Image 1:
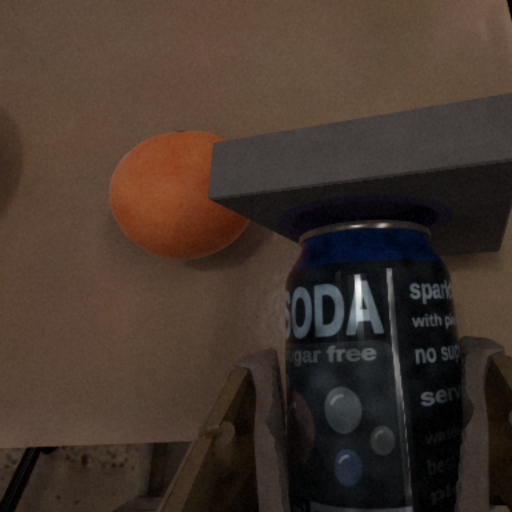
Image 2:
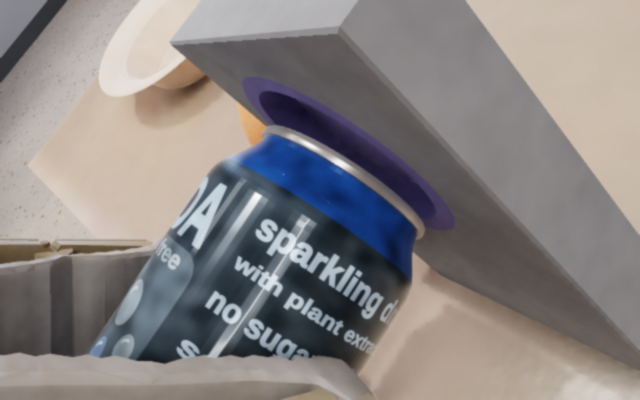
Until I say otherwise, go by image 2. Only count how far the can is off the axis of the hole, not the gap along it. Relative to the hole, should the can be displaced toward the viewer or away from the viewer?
Toward the viewer
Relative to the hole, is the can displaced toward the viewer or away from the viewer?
Away from the viewer
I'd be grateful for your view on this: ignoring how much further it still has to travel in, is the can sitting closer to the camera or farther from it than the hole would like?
farther
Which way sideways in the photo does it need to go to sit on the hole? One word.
left
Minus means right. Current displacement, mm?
-3.4 mm
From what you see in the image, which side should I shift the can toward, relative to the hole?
The left
